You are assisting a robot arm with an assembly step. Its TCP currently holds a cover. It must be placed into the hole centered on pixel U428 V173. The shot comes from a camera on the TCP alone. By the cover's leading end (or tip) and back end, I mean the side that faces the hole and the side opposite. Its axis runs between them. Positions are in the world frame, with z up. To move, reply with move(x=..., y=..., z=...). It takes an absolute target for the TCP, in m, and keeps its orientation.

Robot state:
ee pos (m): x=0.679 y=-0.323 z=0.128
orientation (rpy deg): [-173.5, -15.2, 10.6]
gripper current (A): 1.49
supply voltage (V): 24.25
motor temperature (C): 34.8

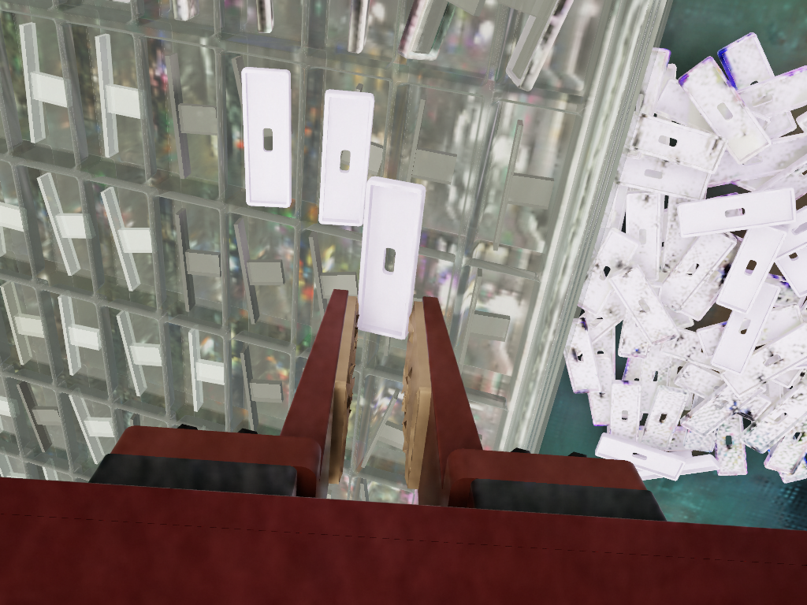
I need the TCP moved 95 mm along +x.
move(x=0.774, y=-0.323, z=0.128)
